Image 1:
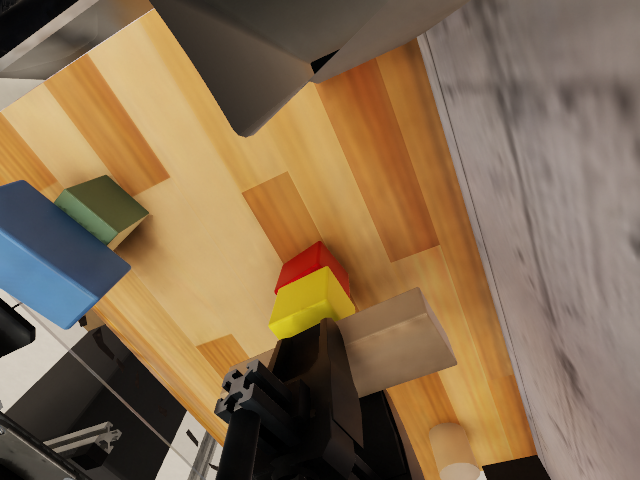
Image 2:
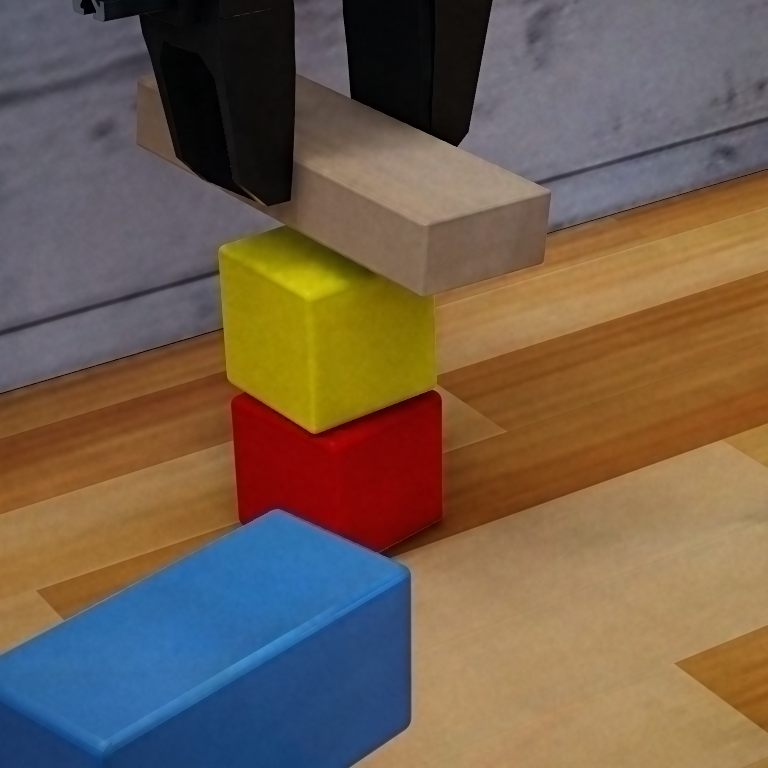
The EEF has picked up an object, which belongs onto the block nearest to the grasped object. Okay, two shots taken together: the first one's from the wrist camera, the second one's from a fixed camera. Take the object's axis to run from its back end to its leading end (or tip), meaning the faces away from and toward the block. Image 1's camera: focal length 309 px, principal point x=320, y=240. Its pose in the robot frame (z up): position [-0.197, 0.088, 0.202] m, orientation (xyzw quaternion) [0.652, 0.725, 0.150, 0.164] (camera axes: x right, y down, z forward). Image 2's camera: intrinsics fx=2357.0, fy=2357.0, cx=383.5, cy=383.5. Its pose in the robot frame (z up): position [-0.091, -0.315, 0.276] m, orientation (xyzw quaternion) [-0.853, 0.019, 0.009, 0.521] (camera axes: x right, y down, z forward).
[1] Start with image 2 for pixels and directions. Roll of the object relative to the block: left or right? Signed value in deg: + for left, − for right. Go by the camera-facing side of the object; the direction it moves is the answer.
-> -1

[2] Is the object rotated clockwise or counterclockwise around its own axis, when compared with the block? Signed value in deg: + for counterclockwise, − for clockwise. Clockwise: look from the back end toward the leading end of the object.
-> 1

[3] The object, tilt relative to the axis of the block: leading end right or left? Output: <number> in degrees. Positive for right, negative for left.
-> -4

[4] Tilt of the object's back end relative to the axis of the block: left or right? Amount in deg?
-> Right, 4 deg

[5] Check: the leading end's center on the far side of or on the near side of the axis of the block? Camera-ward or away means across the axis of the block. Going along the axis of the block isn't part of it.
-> Far side

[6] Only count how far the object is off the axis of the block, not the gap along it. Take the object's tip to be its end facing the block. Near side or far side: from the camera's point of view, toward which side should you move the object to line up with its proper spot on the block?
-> Near side

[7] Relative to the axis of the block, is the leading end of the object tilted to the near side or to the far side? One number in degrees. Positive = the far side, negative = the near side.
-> -1

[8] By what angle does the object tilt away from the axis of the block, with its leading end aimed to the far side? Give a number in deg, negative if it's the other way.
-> -1
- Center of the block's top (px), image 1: x=313, y=337
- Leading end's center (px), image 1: x=332, y=351
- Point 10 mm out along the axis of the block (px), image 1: x=311, y=355
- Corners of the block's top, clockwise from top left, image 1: x=265, y=327, x=325, y=299, x=359, y=347, x=302, y=370
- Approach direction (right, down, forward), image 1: [0.04, -0.43, 0.90]
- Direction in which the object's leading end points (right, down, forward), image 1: [0.03, -0.50, 0.86]
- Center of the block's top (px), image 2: x=324, y=247
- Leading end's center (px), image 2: x=329, y=202
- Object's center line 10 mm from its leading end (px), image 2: x=331, y=152
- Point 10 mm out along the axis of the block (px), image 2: x=322, y=198
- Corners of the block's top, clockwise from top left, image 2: x=213, y=245, x=340, y=203, x=437, y=250, x=307, y=295
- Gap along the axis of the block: 6 mm
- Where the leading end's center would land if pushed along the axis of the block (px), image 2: x=331, y=229
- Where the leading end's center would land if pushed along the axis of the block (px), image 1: x=332, y=341
